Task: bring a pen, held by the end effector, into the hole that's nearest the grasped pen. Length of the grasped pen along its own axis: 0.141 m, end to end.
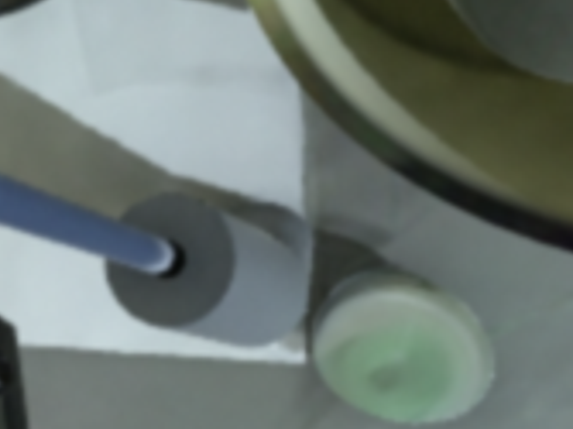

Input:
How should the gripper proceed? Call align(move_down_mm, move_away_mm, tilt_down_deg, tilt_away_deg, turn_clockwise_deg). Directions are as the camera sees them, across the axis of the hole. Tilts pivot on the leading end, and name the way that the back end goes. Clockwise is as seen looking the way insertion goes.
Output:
align(0.1, -0.1, 0, 5, 0)
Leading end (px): [156, 254]
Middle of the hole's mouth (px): [166, 259]
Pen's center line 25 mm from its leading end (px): [116, 240]
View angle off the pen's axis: 20 degrees
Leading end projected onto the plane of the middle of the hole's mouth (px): [166, 258]
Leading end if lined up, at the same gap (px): [156, 255]
